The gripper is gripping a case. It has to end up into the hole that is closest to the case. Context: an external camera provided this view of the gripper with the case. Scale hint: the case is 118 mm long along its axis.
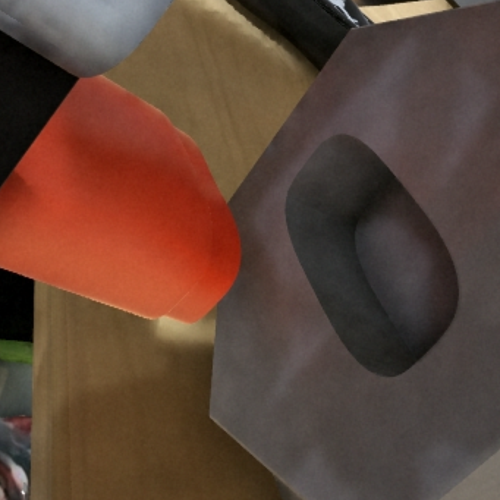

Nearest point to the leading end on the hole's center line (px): (272, 203)
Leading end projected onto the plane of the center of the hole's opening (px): (257, 247)
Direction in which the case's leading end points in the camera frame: [0.66, 0.33, 0.68]
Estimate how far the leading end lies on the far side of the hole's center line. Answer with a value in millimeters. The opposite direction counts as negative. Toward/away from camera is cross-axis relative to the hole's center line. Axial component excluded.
+23.6
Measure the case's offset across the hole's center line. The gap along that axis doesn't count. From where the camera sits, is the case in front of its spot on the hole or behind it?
behind
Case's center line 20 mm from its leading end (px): (70, 163)
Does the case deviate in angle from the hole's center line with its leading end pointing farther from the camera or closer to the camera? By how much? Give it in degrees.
Farther, 7°
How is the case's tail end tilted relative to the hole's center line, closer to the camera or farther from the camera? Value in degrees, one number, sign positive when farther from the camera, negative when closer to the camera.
-7
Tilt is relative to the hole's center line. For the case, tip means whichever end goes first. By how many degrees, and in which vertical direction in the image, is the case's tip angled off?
5° down
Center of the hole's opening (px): (355, 240)
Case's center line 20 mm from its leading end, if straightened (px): (59, 171)
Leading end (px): (181, 218)
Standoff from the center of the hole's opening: 15.5 mm
